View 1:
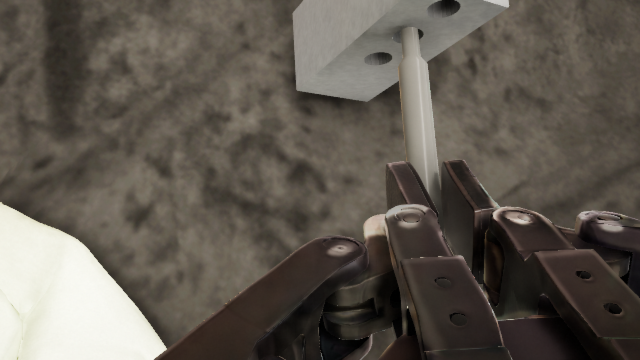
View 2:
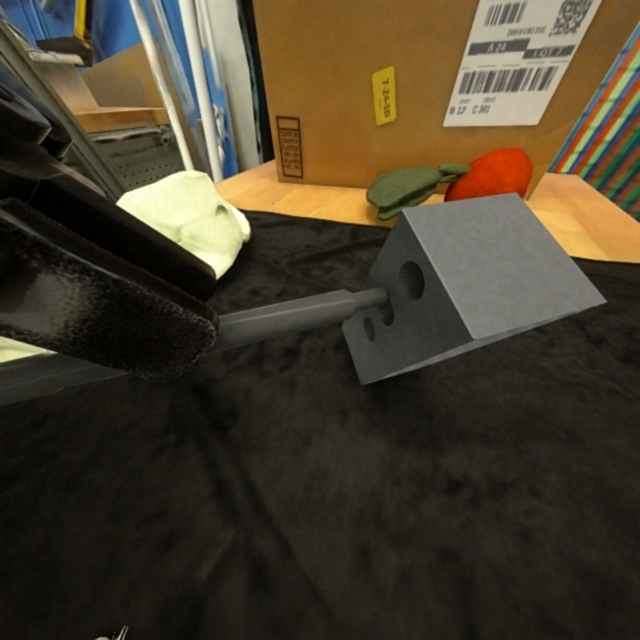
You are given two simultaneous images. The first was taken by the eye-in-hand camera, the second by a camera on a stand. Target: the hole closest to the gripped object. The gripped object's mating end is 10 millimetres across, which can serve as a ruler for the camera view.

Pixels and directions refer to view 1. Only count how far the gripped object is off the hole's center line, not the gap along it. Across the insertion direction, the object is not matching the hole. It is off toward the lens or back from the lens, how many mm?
Toward the lens, 6.2 mm.

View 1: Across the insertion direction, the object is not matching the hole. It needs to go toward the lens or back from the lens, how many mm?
Back from the lens, 6.2 mm.

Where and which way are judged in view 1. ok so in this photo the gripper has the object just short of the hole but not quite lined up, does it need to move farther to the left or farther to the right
farther to the left
